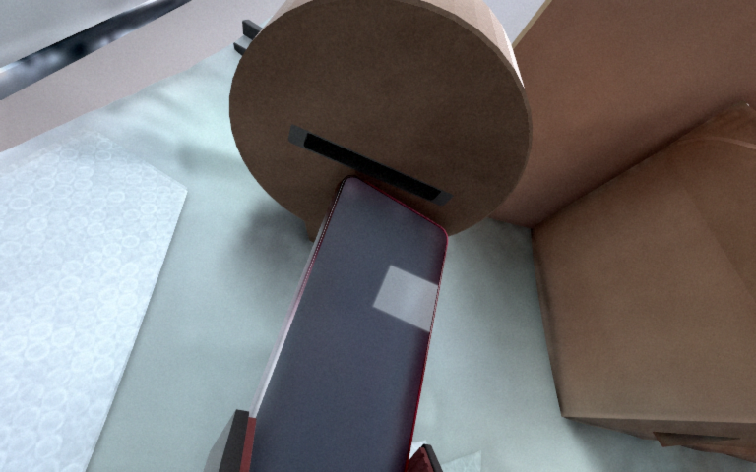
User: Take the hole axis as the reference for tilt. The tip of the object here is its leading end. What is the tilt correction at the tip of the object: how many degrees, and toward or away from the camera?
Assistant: 10° away from the camera
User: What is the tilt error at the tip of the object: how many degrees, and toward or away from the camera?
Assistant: 10° toward the camera
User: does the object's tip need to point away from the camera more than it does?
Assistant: yes
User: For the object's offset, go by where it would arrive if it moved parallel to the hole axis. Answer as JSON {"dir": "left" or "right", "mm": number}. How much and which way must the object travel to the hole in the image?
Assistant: {"dir": "left", "mm": 16.1}
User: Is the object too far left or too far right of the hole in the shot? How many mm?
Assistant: Right, 16.1 mm
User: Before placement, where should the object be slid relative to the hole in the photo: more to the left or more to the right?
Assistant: It should be slid more to the left.
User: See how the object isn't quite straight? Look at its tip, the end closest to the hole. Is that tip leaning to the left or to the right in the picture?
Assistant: Right
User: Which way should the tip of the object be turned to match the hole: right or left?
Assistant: Left
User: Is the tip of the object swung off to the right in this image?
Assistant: Yes.
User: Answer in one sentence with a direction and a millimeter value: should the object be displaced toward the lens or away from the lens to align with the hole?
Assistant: It should be displaced 21.8 mm toward the lens.
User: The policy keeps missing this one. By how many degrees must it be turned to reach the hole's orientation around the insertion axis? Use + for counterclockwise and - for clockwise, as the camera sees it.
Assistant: 11°
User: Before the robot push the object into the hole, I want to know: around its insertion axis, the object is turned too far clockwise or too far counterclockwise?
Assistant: Too far clockwise
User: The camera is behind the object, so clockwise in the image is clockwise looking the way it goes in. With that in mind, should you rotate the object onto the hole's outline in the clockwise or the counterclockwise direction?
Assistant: Rotate it in the counterclockwise direction.
